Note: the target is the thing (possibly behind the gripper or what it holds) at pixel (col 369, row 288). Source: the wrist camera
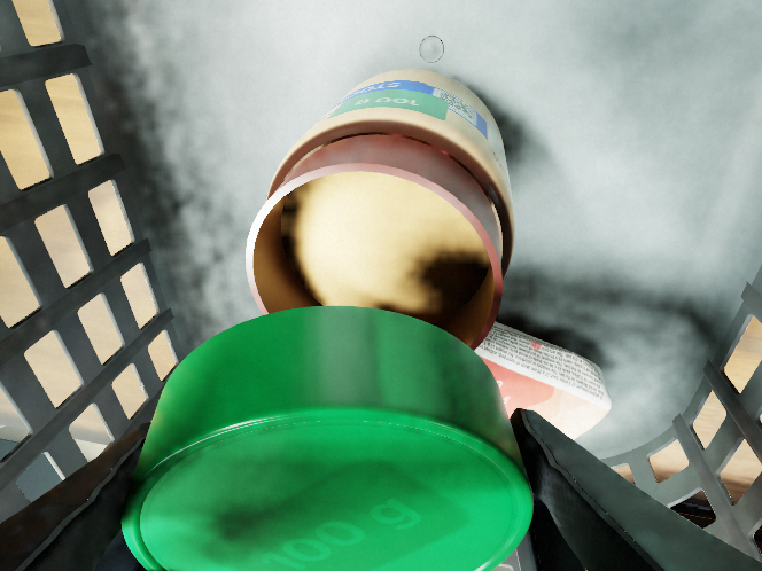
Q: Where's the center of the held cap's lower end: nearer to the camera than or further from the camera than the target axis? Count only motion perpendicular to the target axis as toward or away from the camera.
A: Further

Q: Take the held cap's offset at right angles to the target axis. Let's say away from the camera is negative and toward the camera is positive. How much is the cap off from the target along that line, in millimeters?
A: -16.1 mm

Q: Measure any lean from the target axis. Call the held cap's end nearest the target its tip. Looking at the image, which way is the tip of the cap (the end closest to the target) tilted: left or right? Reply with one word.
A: left

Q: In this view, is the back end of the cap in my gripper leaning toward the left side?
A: No

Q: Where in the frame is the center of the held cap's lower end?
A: [335, 436]

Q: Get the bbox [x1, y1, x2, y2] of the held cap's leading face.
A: [158, 305, 502, 522]

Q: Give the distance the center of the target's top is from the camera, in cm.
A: 10.9 cm

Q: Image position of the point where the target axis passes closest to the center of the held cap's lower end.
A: [338, 379]

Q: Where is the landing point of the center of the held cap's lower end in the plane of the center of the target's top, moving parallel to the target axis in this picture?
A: [364, 342]
